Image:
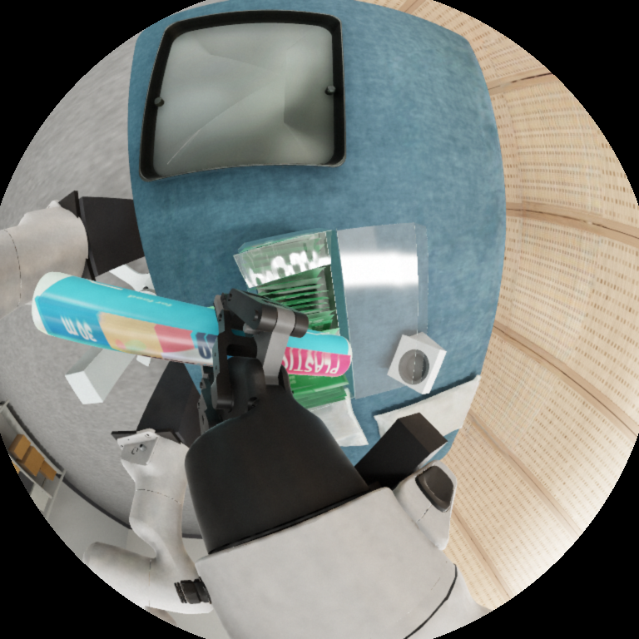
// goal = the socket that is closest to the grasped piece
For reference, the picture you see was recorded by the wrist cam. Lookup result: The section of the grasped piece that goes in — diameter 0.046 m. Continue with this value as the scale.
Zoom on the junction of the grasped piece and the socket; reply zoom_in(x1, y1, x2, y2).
zoom_in(270, 240, 480, 450)
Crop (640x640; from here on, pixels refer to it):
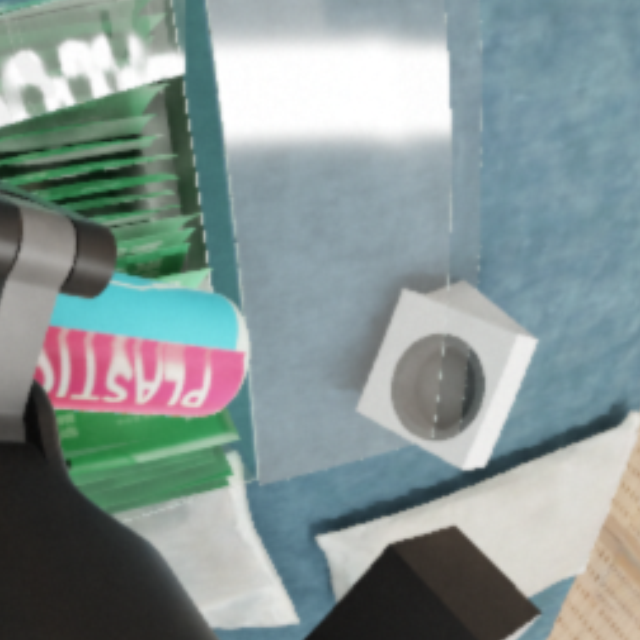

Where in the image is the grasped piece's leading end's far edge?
(167, 349)

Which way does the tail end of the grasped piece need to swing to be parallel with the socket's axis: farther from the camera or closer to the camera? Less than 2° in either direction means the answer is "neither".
neither

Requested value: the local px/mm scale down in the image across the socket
1.7

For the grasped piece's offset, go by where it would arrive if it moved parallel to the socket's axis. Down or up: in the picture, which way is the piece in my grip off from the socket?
up

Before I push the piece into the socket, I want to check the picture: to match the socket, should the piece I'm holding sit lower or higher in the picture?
lower

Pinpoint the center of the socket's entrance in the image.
(436, 387)

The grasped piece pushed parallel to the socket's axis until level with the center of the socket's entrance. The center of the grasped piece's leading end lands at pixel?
(445, 383)

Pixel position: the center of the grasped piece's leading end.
(206, 354)

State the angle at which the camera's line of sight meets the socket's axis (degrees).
28°

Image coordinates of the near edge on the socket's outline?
(475, 391)

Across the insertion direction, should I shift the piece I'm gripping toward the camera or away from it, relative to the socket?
I should shift it away from the camera.

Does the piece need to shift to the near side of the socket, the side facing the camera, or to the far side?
far

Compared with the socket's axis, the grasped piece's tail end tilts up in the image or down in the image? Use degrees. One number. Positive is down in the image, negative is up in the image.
+1

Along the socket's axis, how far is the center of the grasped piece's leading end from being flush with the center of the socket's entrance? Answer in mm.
Unclear from this far: about 168 to 211 mm. A closer look would settle it.

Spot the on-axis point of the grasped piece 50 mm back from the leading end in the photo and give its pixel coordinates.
(96, 340)
